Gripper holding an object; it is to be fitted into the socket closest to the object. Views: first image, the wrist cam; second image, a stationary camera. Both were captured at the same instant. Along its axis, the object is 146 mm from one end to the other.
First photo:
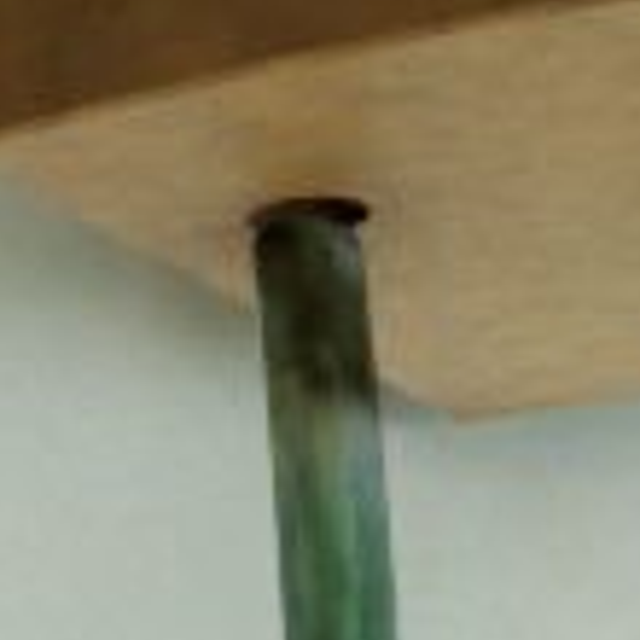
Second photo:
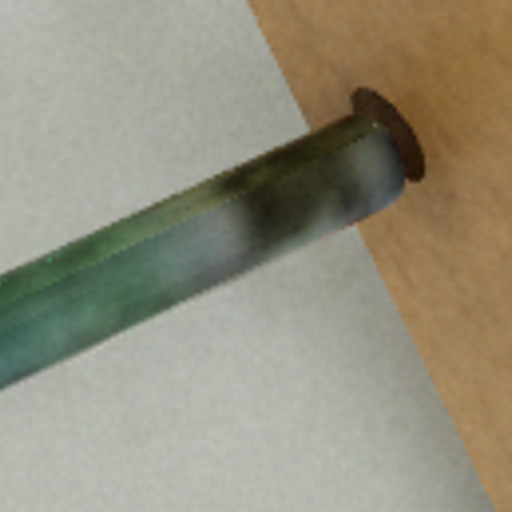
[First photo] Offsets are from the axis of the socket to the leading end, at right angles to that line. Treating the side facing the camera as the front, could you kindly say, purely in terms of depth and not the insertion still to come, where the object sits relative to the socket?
Behind it
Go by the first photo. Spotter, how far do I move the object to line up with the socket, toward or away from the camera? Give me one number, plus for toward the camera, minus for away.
+1.8 mm
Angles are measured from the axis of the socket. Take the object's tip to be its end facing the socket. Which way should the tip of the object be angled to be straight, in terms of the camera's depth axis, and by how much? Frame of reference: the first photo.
Toward the camera, 11.8°
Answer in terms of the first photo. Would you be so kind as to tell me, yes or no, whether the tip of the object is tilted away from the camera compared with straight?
Yes
